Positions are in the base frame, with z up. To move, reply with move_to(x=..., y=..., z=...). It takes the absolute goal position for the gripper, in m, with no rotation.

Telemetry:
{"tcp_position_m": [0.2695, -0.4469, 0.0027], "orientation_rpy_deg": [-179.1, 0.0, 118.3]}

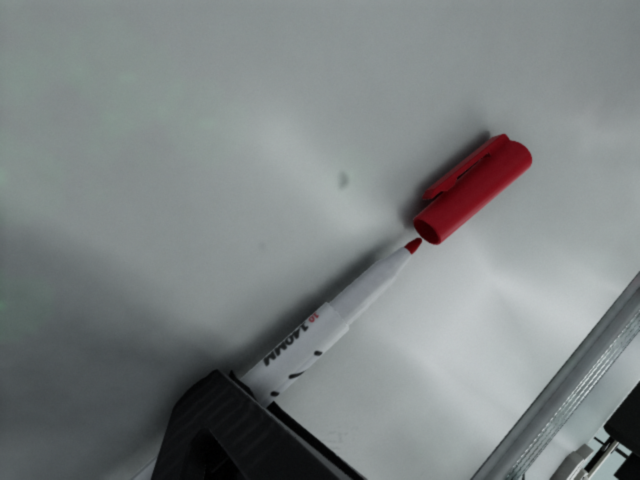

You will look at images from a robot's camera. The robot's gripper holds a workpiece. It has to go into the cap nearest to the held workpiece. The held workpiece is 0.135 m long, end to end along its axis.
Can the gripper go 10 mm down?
move_to(x=0.2695, y=-0.4469, z=-0.0073)
